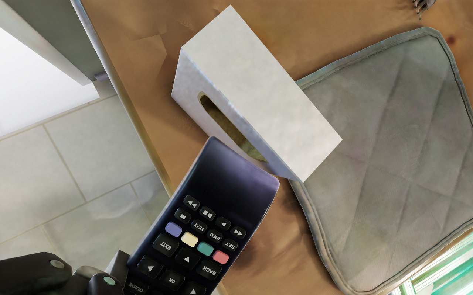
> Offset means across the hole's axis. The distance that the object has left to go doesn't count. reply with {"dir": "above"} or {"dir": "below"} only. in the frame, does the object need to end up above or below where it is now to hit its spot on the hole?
{"dir": "above"}
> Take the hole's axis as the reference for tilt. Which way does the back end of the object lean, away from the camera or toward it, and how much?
Away from the camera, 10 degrees.
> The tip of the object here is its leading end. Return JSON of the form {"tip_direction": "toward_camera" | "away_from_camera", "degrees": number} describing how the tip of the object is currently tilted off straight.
{"tip_direction": "toward_camera", "degrees": 10}
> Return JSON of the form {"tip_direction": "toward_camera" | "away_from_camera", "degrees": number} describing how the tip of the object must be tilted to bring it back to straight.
{"tip_direction": "away_from_camera", "degrees": 10}
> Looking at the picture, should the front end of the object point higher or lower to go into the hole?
lower
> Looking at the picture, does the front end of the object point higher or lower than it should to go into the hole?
higher
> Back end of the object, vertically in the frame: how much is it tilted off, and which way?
10°, down
